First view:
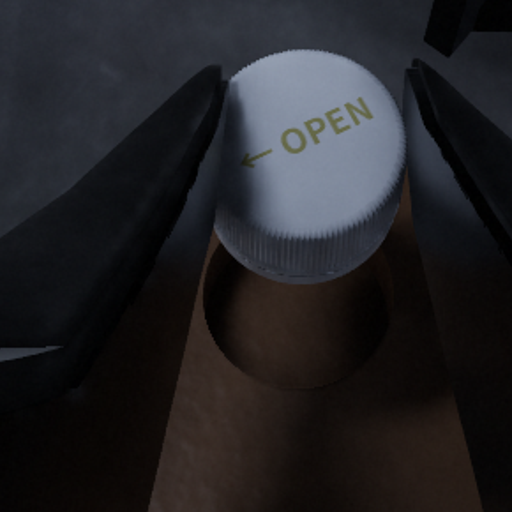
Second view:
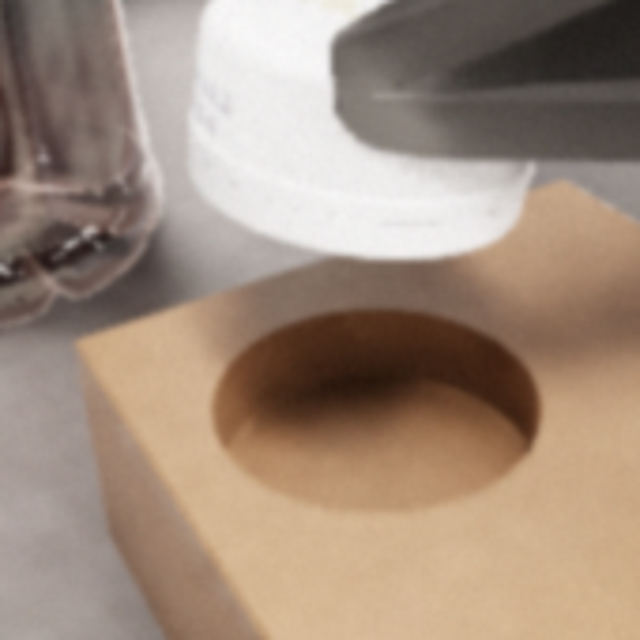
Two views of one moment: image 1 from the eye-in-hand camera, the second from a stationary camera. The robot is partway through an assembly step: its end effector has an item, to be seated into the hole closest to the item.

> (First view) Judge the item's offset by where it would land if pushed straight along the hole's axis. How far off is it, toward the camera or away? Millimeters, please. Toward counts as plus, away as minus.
-1.0 mm
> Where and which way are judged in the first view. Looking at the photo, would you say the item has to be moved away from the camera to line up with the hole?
No
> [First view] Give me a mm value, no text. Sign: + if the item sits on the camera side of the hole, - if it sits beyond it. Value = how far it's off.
-1.0
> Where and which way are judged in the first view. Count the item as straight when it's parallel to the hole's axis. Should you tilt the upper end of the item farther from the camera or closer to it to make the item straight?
farther
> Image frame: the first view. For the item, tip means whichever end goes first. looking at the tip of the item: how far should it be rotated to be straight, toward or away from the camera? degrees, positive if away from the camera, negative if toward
-11°
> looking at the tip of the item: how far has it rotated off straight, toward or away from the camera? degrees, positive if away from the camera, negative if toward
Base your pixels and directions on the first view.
+11°
